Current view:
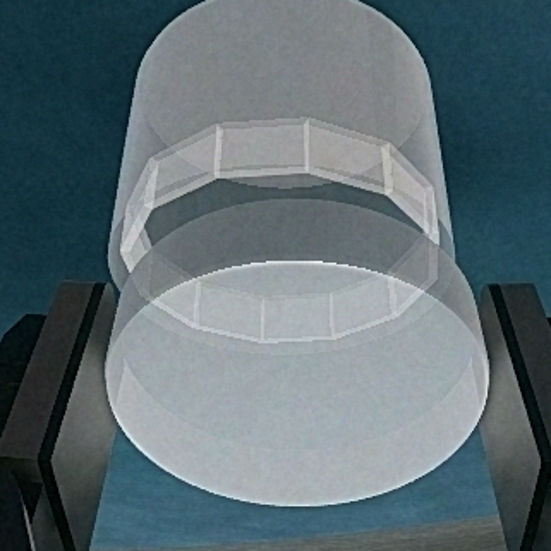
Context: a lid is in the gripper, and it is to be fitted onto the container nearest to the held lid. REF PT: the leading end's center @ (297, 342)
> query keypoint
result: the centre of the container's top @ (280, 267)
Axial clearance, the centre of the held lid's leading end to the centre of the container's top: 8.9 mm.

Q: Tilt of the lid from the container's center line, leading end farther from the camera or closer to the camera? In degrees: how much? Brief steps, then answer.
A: If it were straight, the lid would be seen about 62° from end-on
It's seen about 46° from end-on
Its tail end leans 62 - 46 = 16° closer to the camera, so its leading end points farther from the camera
Final answer: 16 degrees farther
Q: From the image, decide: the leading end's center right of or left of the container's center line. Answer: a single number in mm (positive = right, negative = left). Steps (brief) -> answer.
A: Leading end at (297, 342), container at (280, 267)
Gap along the axis ≈ 8.9 mm
Pushed straight on, it lands at (296, 291)
Its miss has a component of 16.0 px right
Scale that way ≈ 6.61 px/mm
Offset = 16.0 / 6.61 = 2.4 mm
Final answer: 2.4
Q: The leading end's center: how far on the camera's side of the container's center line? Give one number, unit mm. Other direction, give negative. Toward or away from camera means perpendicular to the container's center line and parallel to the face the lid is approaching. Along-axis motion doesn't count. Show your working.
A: Leading end at (297, 342), container at (280, 267)
Gap along the axis ≈ 8.9 mm
Pushed straight on, it lands at (296, 291)
Its miss has a component of 24.4 px farther from the camera
Scale that way ≈ 3.51 px/mm
Offset = 24.4 / 3.51 = 7.0 mm
Final answer: -7.0
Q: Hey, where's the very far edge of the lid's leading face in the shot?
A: (296, 450)
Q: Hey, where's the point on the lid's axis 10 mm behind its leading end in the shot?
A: (297, 392)
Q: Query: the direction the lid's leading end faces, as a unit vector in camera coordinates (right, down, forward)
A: [-0.05, -0.47, 0.88]
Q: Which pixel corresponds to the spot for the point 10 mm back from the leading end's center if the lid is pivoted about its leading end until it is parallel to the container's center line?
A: (298, 402)
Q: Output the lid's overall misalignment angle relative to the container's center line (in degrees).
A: 16
